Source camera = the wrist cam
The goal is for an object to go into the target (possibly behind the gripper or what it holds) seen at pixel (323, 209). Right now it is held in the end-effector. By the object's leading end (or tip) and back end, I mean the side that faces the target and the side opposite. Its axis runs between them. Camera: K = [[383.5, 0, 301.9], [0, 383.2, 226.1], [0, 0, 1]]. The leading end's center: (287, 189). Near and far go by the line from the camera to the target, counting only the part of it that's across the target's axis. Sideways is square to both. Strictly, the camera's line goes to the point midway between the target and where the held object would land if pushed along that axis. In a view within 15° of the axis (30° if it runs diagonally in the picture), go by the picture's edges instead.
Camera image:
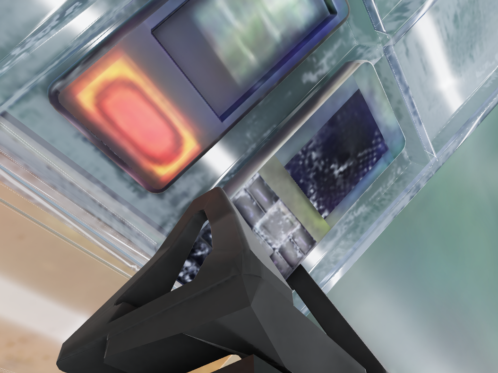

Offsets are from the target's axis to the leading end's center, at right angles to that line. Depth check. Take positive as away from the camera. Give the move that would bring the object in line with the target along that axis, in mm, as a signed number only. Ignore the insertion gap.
+35
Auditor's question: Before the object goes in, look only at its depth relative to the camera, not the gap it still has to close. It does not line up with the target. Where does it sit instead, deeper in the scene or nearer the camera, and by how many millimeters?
Nearer the camera, 35 mm
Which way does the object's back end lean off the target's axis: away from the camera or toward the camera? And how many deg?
Away, 2 degrees
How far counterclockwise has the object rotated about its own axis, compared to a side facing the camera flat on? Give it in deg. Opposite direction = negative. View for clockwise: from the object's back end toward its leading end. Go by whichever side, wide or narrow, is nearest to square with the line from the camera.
-19
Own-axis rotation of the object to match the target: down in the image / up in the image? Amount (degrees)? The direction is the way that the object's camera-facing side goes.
Up, 1 degree
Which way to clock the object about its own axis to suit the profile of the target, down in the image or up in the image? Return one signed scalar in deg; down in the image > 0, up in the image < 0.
-1
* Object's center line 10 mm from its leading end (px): (299, 195)
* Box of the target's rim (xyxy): [168, 53, 432, 345]
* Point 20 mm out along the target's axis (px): (345, 222)
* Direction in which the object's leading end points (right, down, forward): [-0.56, -0.36, 0.75]
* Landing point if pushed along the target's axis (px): (278, 184)
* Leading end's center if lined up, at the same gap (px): (333, 215)
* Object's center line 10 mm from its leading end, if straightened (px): (298, 195)
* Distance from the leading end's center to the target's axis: 35 mm
